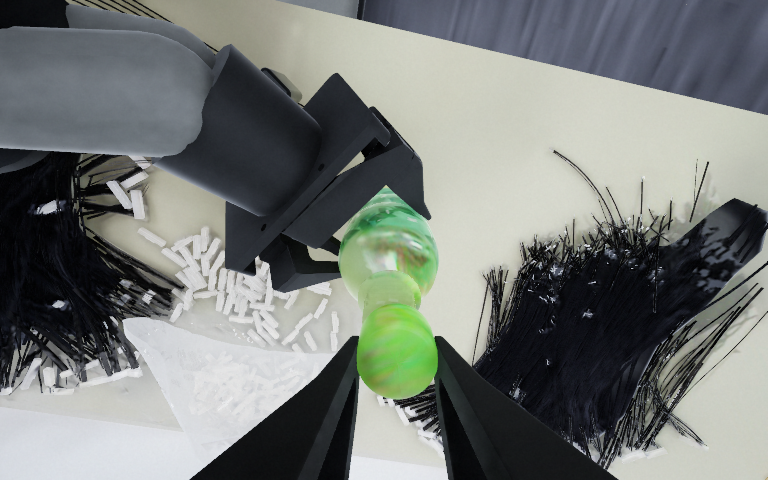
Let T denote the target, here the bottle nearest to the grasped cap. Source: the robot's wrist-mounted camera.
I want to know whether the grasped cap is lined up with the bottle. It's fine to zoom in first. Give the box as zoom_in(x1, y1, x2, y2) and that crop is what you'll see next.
zoom_in(300, 240, 460, 400)
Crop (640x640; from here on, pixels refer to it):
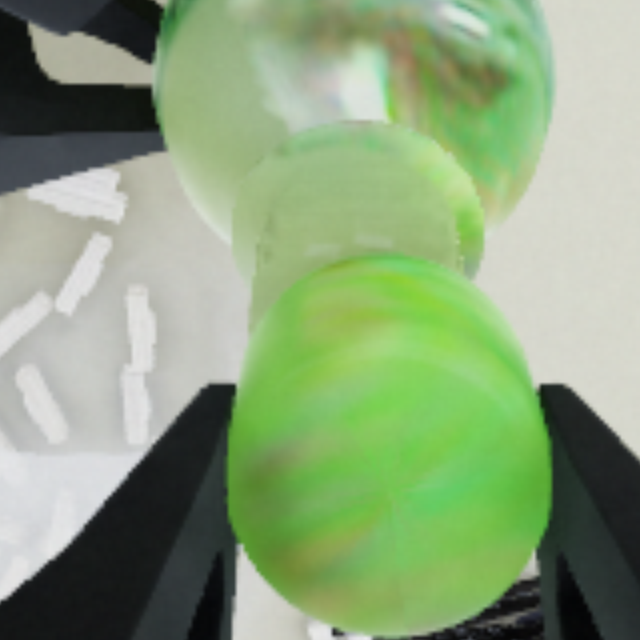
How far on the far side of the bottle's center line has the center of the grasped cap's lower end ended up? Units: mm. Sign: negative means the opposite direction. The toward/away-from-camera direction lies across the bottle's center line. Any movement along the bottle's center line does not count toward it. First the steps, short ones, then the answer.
Leading end at (384, 389), bottle at (359, 328)
Gap along the axis ≈ 6.3 mm
Pushed straight on, it lands at (382, 349)
Its miss has a component of 21.7 px to the far side
Scale that way ≈ 7.52 px/mm
Offset = 21.7 / 7.52 = 2.9 mm
Answer: 2.9
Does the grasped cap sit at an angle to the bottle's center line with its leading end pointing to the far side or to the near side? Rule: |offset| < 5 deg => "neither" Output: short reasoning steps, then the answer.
If it were straight, the grasped cap would be seen about 41° from end-on
It's seen about 26° from end-on
Its rear end leans 41 - 26 = 15° to the near side, so its leading end points to the far side
Answer: Far side
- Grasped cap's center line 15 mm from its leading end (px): (387, 464)
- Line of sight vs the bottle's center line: 38 deg
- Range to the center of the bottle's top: 12.9 cm
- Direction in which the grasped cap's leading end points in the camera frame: [0.02, -0.12, 0.99]
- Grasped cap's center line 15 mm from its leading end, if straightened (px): (387, 501)
